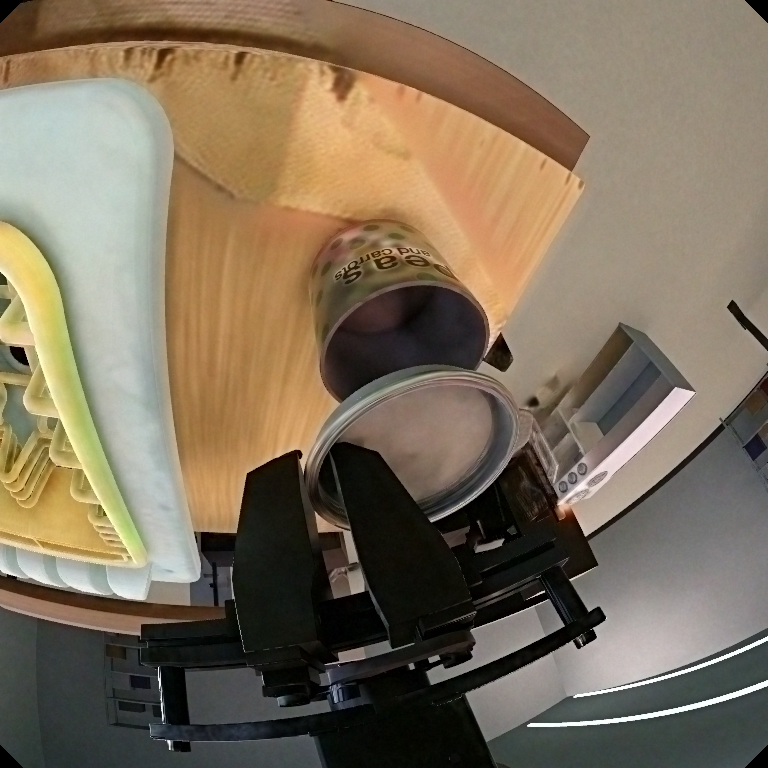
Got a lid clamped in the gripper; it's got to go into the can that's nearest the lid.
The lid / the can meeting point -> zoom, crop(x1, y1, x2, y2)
crop(140, 130, 560, 550)
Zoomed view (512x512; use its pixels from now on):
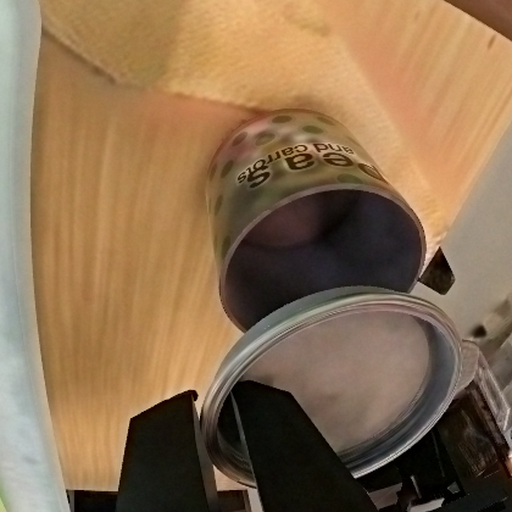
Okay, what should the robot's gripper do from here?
Swing the lid's back end 6 degrees left and 8 degrees to the far side, pivoting on its leading end. Move the lid 9.4 mm right and 0.9 mm to the near side. Then push it straight in.
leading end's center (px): (329, 387)
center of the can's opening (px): (327, 279)
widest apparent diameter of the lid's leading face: 239 px
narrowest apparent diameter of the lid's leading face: 156 px
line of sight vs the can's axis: 46 degrees
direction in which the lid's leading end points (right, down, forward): [-0.28, -0.57, 0.77]
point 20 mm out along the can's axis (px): (348, 329)
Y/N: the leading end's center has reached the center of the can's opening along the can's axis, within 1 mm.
no
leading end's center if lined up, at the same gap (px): (365, 372)
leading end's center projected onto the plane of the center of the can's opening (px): (298, 292)
